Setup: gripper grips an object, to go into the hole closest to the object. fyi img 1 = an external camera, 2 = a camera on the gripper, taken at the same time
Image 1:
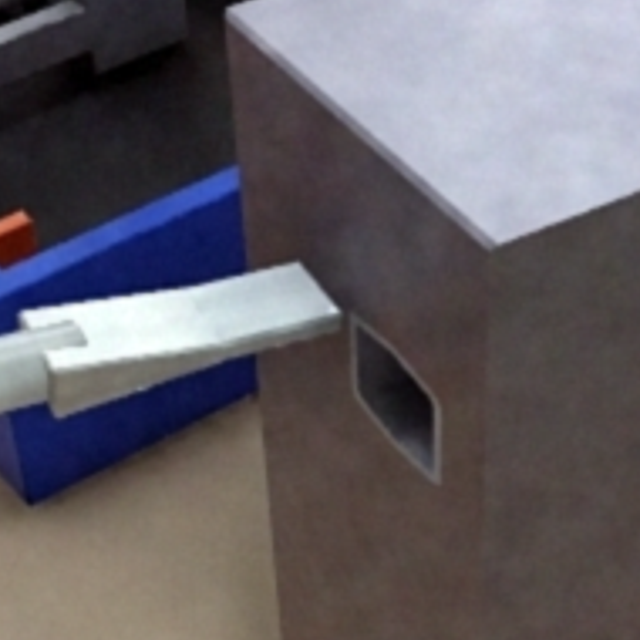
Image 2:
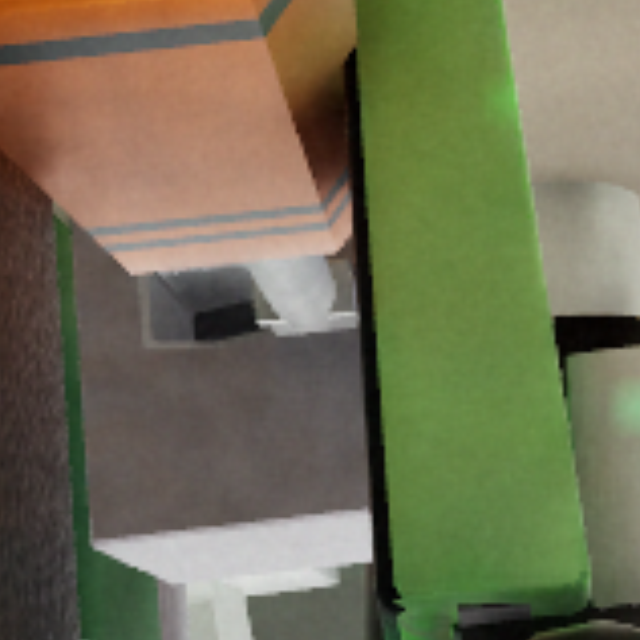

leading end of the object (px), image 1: [322, 295]
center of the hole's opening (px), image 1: [394, 398]
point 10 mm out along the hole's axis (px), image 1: [289, 440]
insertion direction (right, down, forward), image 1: [0.89, -0.36, 0.29]
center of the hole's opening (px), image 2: [209, 295]
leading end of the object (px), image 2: [318, 322]
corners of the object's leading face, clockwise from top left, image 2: [272, 317], [361, 307], [363, 327], [274, 336]
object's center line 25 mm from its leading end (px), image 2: [302, 292]
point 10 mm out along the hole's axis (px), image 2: [192, 274]
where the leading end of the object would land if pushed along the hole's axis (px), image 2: [318, 323]
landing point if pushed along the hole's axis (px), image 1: [328, 292]
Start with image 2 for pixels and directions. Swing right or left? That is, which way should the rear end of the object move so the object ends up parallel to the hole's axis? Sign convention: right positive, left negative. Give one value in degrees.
-4
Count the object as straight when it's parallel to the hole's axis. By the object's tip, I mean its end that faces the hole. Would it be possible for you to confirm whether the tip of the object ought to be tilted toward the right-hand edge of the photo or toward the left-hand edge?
It ought to be tilted toward the right-hand edge.
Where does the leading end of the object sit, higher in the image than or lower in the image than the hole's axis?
lower
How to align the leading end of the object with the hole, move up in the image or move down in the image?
up
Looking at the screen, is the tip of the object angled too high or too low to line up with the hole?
Too high
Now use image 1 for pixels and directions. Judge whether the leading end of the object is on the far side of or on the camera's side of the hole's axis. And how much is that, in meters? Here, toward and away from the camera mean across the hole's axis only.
0.0052 m to the far side
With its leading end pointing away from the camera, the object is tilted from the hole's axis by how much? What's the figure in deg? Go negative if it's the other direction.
1
